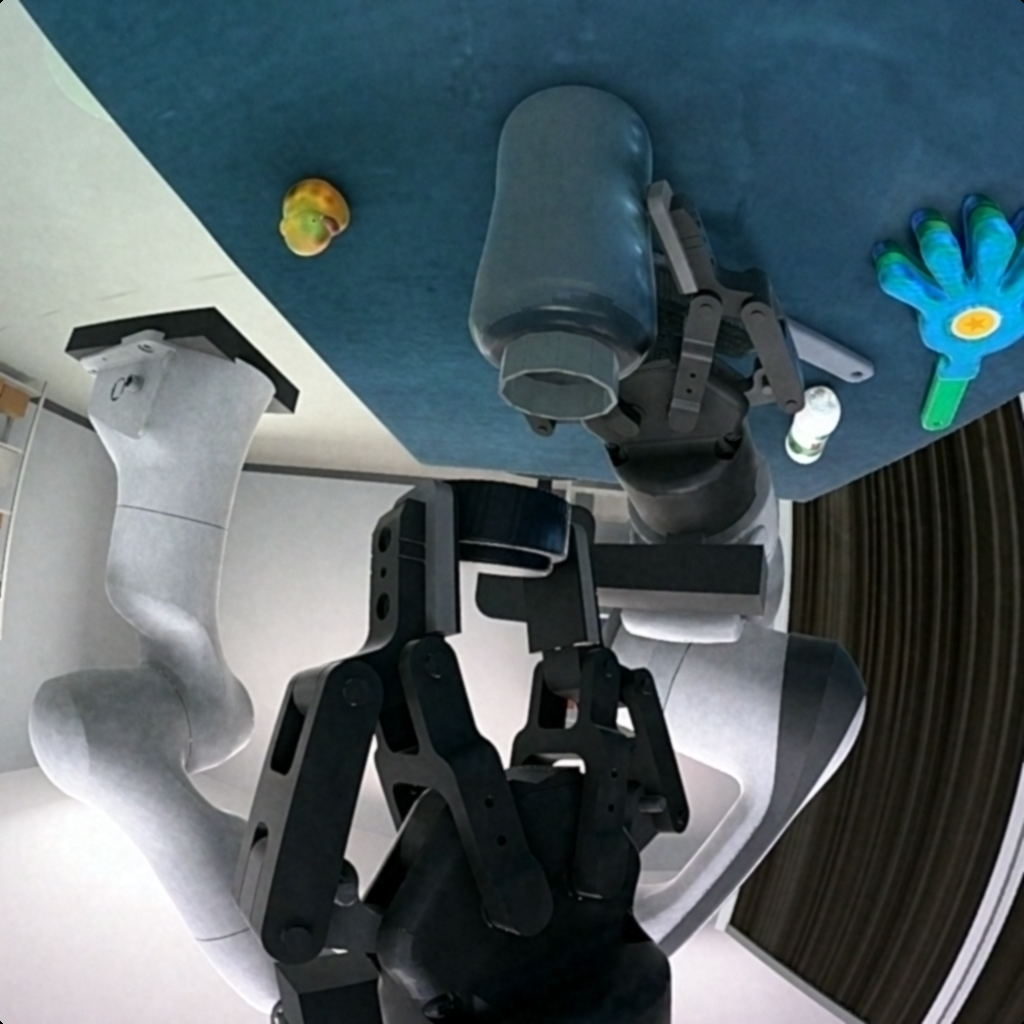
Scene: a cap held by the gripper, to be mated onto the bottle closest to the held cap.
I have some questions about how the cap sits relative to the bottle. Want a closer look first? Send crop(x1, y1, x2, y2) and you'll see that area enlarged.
crop(400, 240, 780, 620)
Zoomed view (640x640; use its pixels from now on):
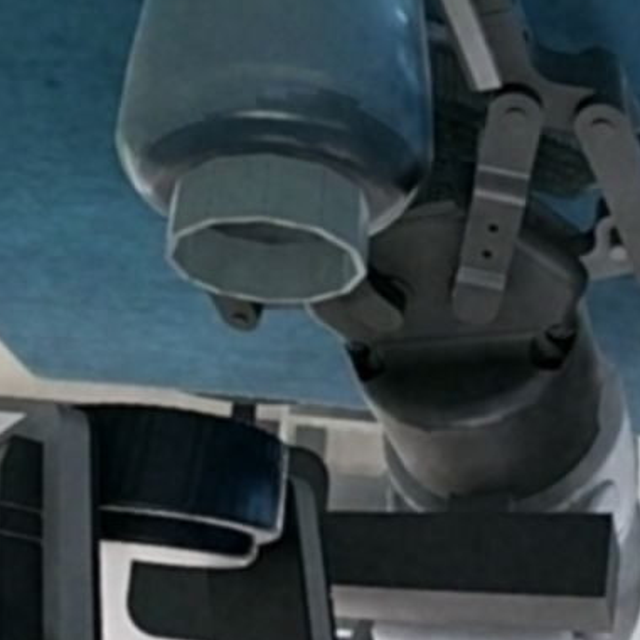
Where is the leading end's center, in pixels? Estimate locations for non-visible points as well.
[164, 435]
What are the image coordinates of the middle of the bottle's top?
[263, 264]
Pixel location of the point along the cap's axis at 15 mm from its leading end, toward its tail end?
[152, 523]
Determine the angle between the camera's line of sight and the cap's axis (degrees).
77
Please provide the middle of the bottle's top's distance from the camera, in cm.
14.9 cm
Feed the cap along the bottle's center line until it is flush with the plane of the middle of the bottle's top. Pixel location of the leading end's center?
[187, 259]
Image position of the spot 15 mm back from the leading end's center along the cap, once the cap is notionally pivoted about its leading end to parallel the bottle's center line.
[153, 523]
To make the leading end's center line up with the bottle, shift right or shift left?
right
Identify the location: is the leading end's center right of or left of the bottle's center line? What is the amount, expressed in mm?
13.6 mm left
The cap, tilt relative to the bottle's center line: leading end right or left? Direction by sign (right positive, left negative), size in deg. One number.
0
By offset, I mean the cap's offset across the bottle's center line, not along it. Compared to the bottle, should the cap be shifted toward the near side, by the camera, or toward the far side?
Toward the near side, 1.8 mm.
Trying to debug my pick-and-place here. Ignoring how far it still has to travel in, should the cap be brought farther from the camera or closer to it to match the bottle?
Closer
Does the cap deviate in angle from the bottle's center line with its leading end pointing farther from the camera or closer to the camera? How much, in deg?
1° farther
